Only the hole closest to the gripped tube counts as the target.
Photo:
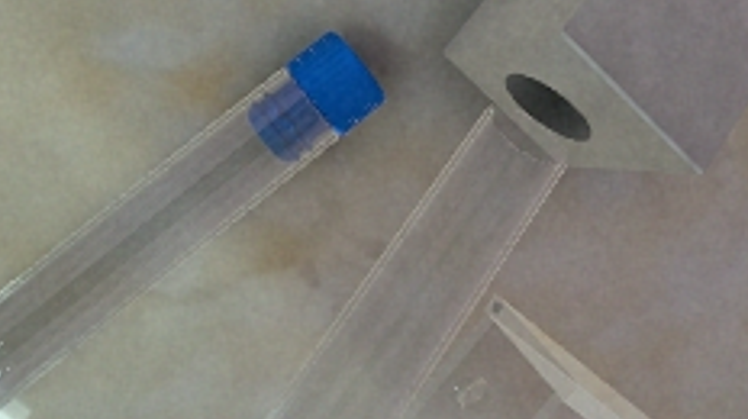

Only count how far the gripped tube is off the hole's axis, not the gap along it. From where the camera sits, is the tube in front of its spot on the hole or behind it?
in front
